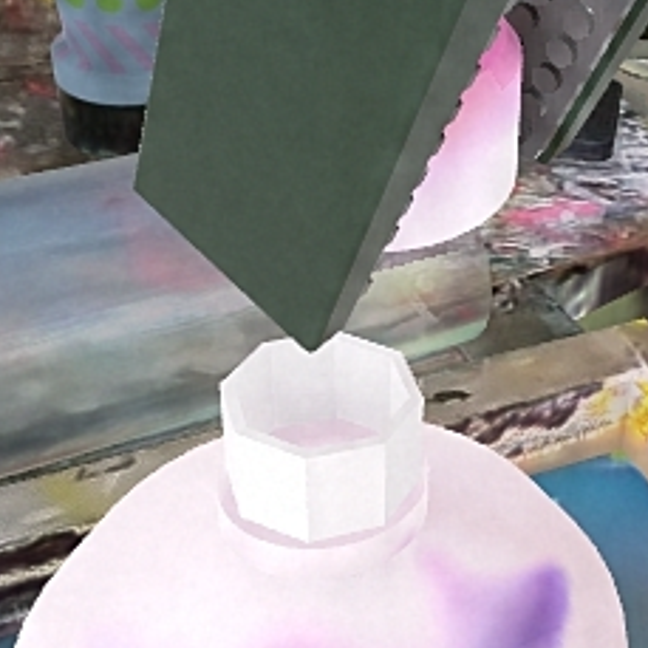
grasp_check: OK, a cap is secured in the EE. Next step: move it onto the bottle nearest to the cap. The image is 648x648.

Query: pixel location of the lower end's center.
(381, 170)

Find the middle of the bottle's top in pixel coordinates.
(322, 390)

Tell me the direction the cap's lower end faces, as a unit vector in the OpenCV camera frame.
[-0.05, 0.78, 0.63]

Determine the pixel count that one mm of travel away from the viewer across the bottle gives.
5.7

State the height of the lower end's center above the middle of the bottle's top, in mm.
28.2

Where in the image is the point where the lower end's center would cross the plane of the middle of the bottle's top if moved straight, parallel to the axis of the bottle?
(379, 386)

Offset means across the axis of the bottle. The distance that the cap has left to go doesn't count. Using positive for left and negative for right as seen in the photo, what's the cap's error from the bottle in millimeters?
-6.4 mm

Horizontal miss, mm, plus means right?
6.4 mm

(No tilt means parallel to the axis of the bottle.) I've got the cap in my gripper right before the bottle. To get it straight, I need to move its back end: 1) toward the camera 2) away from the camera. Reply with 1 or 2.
2

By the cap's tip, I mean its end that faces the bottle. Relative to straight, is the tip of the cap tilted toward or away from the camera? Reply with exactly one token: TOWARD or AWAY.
AWAY
